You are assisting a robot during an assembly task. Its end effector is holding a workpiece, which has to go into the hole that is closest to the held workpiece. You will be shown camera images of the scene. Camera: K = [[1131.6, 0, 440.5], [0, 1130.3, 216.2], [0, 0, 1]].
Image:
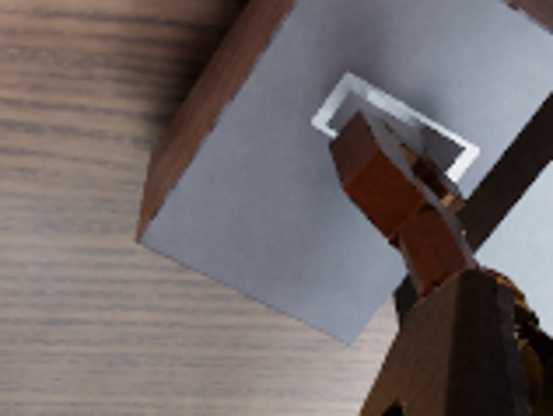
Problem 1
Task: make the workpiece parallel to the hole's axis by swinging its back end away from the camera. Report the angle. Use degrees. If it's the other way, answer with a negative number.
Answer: 6

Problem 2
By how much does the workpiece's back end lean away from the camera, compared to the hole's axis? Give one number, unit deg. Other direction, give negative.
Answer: -6

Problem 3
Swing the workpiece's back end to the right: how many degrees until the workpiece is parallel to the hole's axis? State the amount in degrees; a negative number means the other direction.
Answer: -5

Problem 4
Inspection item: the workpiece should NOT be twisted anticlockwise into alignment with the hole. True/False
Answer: False

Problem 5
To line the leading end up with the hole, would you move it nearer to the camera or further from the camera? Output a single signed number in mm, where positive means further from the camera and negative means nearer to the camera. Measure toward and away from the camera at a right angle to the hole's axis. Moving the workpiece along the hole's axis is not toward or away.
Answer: -2

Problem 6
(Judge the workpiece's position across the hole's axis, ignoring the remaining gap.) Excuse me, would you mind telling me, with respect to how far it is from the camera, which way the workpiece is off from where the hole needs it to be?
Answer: Too far from the camera

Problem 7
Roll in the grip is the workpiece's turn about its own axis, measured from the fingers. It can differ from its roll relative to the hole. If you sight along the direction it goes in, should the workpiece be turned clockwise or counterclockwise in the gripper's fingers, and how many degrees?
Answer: Counterclockwise, 15 degrees
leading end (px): (388, 155)
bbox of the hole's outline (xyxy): [324, 82, 467, 188]
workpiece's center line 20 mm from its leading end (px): (410, 202)
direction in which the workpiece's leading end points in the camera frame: [-0.21, -0.39, 0.90]
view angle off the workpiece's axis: 22°
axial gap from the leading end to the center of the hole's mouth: 1 mm
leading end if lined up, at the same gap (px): (397, 140)
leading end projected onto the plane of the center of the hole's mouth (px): (387, 151)
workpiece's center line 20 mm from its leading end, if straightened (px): (401, 217)
